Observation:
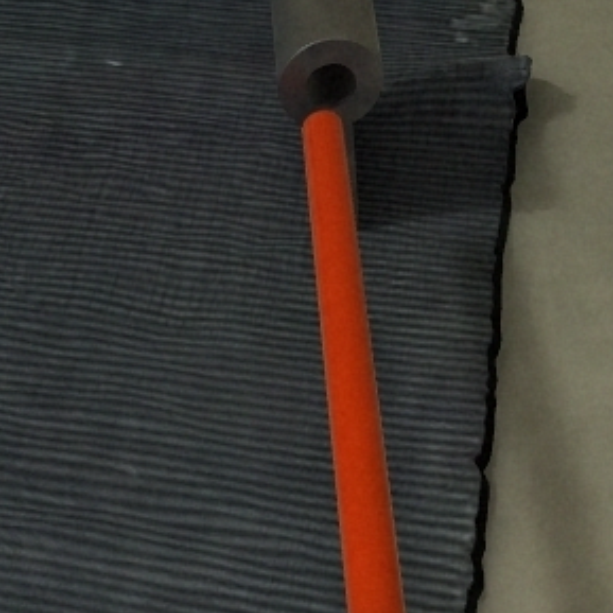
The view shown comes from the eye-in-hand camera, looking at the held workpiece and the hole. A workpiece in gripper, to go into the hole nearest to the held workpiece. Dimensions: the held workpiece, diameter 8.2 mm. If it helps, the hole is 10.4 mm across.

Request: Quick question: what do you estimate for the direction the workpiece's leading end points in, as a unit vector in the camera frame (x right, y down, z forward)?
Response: [0.02, -0.81, 0.59]

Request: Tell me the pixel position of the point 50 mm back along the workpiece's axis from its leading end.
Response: [341, 295]

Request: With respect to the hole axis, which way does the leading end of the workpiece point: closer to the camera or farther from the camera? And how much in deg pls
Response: Farther, 3°

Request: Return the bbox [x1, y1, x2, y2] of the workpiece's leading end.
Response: [301, 108, 342, 144]

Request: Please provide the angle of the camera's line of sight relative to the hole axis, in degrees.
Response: 36°

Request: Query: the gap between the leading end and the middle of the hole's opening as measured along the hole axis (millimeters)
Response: 11.6 mm

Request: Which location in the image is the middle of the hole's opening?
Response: [330, 86]

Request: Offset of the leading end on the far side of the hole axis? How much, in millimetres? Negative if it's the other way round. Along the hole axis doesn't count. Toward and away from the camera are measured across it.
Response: +0.5

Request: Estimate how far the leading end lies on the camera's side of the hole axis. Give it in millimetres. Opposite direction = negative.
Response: -0.5

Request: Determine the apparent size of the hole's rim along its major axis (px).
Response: 52 px

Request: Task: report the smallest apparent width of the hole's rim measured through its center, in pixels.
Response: 43 px

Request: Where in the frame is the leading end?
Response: [322, 127]

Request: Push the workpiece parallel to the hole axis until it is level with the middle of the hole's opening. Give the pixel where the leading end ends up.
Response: [318, 90]

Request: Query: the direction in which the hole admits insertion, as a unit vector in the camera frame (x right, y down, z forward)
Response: [0.01, -0.84, 0.54]
